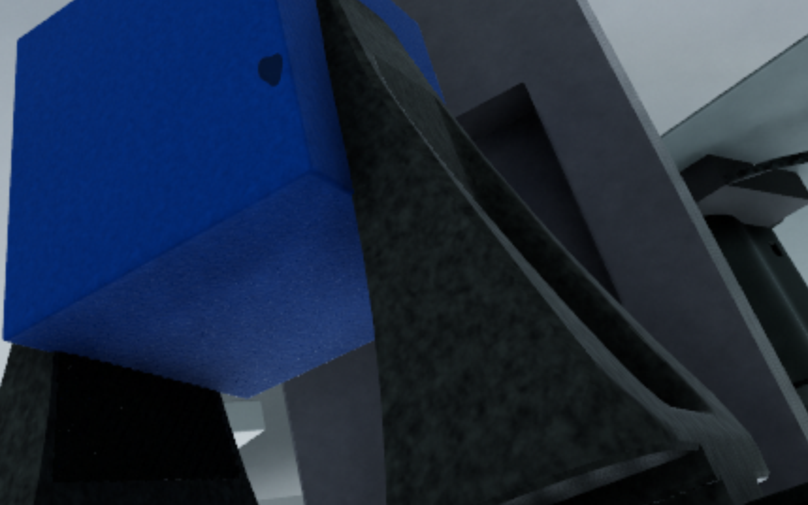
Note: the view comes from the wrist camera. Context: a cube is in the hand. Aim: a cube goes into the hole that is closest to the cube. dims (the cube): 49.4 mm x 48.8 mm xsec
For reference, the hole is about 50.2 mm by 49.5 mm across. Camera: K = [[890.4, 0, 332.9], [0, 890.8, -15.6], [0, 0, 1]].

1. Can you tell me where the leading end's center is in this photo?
[339, 202]

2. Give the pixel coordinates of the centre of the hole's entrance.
[462, 235]

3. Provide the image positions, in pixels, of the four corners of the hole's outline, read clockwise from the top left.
[337, 179], [523, 81], [623, 306], [396, 403]

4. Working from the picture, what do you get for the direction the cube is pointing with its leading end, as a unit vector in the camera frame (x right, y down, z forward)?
[0.56, 0.47, 0.68]

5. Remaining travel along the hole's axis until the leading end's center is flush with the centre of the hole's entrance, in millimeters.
43.6 mm

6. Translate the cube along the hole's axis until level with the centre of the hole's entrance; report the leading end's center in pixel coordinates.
[450, 256]

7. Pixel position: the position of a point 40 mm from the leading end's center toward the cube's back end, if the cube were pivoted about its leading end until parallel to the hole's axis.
[187, 128]

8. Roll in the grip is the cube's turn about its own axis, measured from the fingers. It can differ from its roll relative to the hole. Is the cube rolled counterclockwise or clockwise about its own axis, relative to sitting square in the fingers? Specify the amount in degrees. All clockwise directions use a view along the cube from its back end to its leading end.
clockwise, 0.3°

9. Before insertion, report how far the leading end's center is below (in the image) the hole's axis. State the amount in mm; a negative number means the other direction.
4.9

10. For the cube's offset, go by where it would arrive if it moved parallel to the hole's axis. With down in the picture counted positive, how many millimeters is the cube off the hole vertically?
4.9 mm

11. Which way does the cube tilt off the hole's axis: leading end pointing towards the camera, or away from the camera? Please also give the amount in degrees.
towards, 3.4°

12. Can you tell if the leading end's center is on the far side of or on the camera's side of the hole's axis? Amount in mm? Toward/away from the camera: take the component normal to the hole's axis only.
far side, 0.6 mm

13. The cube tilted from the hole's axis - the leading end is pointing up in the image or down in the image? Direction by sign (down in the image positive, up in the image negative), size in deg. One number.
1.4
